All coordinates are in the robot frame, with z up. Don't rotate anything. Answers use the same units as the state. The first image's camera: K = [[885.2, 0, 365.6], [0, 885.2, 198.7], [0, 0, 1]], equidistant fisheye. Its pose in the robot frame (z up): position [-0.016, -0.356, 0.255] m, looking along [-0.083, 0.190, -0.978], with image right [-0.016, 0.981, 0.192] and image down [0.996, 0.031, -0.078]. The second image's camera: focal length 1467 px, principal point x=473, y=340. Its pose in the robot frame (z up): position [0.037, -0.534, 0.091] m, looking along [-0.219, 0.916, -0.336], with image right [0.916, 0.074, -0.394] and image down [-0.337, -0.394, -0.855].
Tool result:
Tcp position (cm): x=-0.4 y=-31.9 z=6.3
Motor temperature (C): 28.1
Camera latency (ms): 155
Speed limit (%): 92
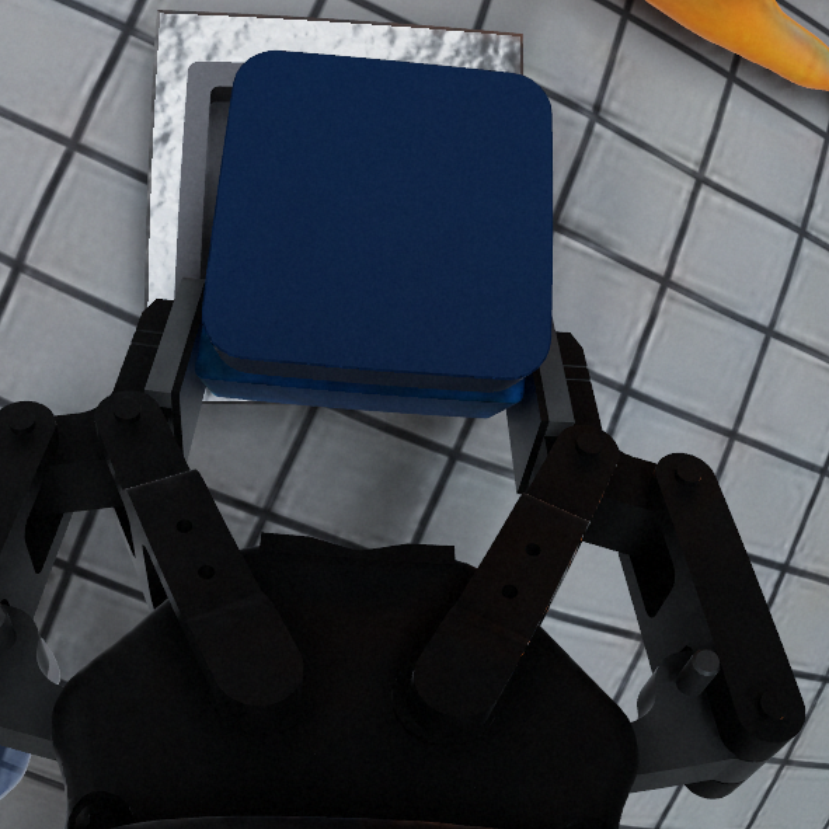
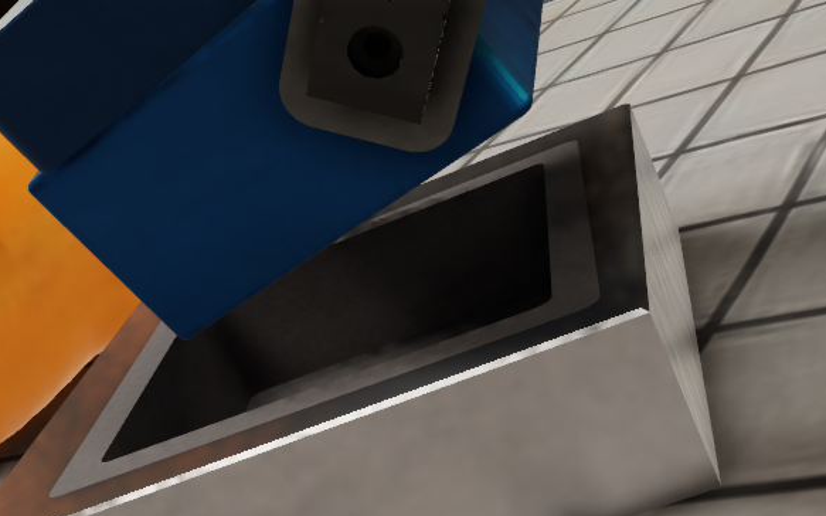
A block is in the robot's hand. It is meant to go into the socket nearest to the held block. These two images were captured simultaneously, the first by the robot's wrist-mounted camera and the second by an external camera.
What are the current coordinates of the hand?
x=-0.4 y=-31.9 z=6.3
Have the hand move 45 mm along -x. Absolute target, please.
x=-4.9 y=-31.9 z=6.3
